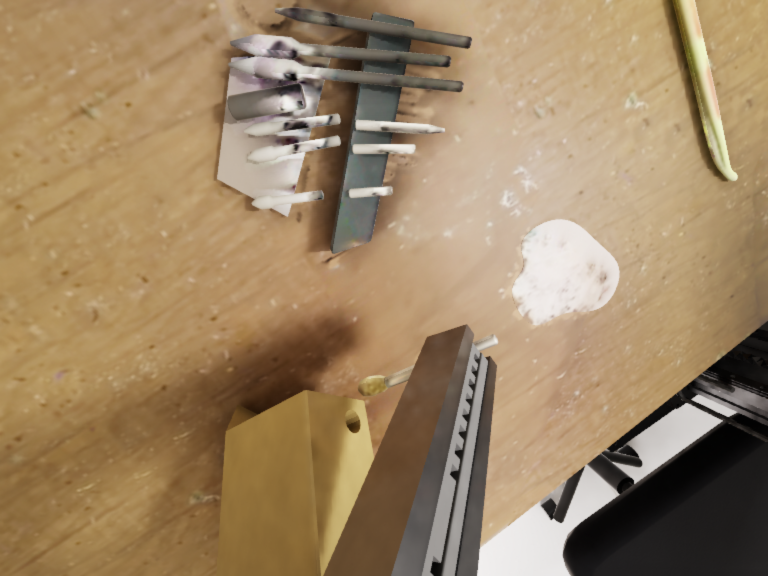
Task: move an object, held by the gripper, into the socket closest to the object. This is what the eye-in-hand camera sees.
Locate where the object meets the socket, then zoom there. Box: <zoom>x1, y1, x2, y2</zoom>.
<zoom>300, 320, 440, 460</zoom>
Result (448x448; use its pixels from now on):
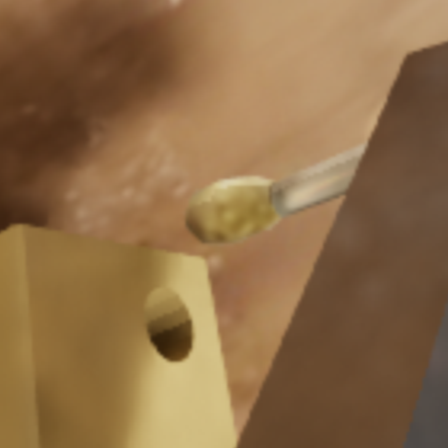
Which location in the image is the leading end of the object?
(193, 224)
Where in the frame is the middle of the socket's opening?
(169, 324)
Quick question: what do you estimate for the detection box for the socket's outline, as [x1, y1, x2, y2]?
[144, 287, 193, 362]
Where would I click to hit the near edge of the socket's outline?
(148, 335)
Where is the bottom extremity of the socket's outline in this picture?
(183, 361)
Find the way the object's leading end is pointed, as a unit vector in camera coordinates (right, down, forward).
[-0.77, 0.44, 0.46]
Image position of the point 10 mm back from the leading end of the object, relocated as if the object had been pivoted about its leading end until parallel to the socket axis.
(274, 185)
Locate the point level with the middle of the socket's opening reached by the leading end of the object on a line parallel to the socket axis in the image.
(181, 230)
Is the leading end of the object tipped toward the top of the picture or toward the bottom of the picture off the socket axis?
up
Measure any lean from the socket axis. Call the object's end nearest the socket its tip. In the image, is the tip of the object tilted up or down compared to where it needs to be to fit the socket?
up
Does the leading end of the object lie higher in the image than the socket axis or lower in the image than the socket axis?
higher
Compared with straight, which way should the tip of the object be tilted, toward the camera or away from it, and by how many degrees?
Toward the camera, 4°
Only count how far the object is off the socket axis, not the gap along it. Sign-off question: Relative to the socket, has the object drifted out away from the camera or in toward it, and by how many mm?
Out away from the camera, 6.9 mm
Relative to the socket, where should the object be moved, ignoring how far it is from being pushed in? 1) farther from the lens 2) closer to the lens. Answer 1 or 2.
2
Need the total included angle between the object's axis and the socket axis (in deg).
5°
